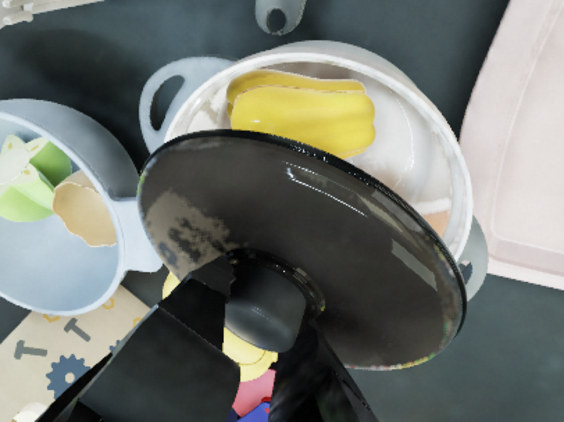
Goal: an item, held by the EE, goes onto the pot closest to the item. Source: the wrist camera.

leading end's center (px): [282, 256]
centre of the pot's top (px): [300, 206]
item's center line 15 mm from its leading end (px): [265, 293]
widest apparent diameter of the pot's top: 319 px
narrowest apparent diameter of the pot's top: 266 px
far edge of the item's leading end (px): [268, 322]
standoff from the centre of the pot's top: 19.8 mm
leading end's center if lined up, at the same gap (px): [290, 237]
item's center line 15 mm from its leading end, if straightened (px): [273, 285]
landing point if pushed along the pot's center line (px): [292, 224]
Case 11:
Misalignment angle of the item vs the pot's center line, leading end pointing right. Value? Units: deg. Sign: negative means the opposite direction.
6.4
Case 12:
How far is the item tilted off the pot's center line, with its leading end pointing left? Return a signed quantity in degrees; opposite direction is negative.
-6.4
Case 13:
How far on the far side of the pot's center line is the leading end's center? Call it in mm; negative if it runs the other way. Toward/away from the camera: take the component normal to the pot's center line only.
8.6
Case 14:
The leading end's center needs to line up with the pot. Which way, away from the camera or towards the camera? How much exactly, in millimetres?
8.6 mm towards
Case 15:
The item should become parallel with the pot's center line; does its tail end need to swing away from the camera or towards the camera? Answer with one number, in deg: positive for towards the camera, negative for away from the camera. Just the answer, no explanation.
19.6
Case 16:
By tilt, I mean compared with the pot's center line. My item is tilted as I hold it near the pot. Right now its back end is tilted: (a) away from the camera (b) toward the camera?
a
